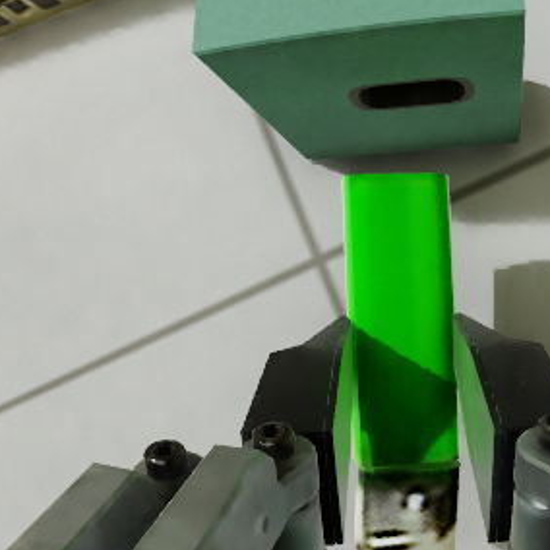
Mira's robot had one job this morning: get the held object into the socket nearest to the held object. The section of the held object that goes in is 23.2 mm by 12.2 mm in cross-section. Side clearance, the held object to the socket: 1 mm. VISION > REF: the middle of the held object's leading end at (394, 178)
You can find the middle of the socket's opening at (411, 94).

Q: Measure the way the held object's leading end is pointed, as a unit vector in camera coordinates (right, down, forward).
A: [-0.03, -1.00, 0.07]
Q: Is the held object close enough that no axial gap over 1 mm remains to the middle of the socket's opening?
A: no
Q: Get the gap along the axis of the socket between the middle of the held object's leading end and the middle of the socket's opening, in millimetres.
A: 22.2
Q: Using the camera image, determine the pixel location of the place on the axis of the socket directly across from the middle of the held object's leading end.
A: (416, 184)
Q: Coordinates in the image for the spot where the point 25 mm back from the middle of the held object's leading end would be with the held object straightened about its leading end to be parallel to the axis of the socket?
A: (398, 292)
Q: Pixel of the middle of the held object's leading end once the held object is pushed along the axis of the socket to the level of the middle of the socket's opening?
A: (391, 85)
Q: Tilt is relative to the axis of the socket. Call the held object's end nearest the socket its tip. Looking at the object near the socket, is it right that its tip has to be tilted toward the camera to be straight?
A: No
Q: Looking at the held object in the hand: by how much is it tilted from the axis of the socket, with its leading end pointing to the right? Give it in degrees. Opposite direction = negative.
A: 0.0
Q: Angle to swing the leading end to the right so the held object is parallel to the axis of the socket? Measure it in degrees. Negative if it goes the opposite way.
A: 0.0
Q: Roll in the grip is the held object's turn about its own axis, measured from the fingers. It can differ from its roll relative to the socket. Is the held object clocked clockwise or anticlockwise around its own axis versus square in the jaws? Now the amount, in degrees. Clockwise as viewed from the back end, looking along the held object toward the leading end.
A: 7.8° clockwise
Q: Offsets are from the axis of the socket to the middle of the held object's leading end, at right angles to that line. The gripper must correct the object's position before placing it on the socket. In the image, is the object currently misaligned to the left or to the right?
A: To the left
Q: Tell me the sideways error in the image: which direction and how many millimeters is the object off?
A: Left, 4.7 mm
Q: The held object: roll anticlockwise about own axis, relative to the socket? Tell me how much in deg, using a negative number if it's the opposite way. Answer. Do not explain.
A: -17.8
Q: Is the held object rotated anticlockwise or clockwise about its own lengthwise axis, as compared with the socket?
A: clockwise
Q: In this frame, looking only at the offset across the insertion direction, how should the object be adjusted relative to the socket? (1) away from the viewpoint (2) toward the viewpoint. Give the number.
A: 1
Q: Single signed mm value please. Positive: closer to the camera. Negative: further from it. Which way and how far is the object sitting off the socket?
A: 6.3
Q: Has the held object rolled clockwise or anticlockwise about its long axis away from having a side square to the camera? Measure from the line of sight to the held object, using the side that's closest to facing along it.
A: clockwise
